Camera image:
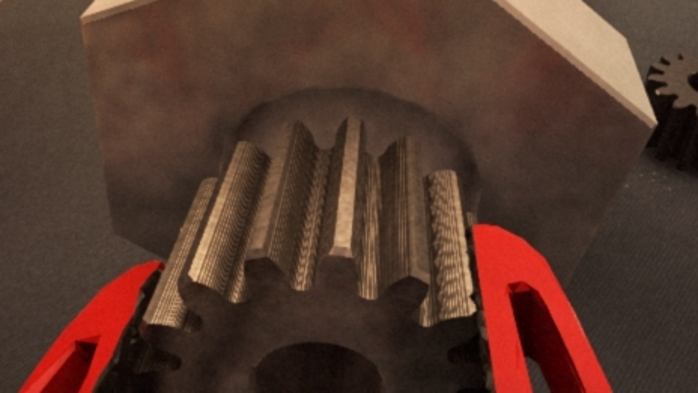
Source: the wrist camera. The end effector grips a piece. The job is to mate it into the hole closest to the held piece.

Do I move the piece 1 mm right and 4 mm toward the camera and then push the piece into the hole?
Not yet. That move goes the wrong way. Swing the piece's back end 3.0° left and 10.2° away from the camera, pivoting on its leading end. Move the piece 1 mm right and 4 mm away from the camera. Then push it straight in.
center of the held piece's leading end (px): (335,235)
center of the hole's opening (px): (349,188)
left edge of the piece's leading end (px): (193,214)
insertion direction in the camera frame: [0.10, -0.60, 0.80]
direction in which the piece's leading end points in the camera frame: [0.02, -0.46, 0.89]
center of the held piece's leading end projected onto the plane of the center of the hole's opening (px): (347,172)
